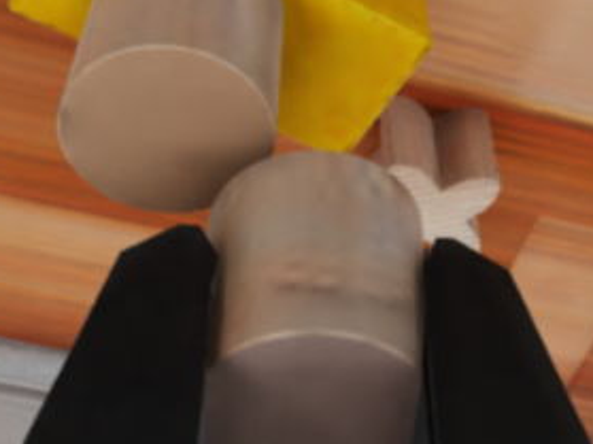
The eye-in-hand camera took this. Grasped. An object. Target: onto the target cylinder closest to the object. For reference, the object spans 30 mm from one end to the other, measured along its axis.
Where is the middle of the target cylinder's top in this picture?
[166, 135]

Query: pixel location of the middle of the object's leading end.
[315, 228]

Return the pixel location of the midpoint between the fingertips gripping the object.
[313, 300]

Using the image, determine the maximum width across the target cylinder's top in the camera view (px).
221 px

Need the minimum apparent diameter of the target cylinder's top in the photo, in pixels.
169 px

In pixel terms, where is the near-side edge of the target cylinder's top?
[170, 45]

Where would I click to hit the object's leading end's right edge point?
[420, 236]

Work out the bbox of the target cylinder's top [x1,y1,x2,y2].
[55, 45, 276, 216]

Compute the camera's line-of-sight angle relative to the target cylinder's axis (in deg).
40°

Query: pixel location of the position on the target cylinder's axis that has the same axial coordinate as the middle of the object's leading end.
[164, 150]

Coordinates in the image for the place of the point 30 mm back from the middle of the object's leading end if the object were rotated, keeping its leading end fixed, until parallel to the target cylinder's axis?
[313, 413]

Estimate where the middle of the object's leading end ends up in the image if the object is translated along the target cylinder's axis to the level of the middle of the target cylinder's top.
[315, 212]

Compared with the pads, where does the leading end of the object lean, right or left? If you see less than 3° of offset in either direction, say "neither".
neither

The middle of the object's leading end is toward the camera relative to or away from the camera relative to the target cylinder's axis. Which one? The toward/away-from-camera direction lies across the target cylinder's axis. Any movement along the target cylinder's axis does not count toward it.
away

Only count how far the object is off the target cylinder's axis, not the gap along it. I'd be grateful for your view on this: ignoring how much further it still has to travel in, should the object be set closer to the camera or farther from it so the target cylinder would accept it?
closer

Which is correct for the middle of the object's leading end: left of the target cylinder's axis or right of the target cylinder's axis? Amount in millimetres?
right, 21 mm

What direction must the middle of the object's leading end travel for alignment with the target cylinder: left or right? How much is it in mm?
left, 21 mm

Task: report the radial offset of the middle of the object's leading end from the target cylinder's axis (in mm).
24 mm
